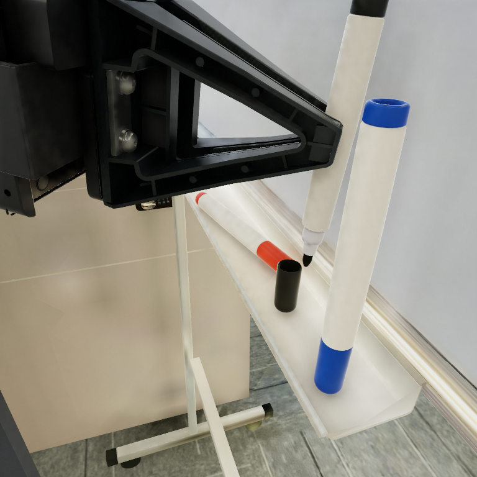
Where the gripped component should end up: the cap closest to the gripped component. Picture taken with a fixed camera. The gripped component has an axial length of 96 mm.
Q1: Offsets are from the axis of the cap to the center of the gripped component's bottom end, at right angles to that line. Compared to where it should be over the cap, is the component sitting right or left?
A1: right

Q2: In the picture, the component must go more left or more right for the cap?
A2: More left

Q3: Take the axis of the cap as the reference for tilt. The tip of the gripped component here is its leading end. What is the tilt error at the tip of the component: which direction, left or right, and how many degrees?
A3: Left, 6°

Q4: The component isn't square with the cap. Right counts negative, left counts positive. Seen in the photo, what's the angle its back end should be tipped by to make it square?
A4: 6°

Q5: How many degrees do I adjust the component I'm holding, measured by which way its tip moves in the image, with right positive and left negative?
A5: 6°

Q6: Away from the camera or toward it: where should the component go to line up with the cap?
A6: Away from it

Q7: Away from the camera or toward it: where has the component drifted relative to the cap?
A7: Toward it

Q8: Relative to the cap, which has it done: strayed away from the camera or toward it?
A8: toward
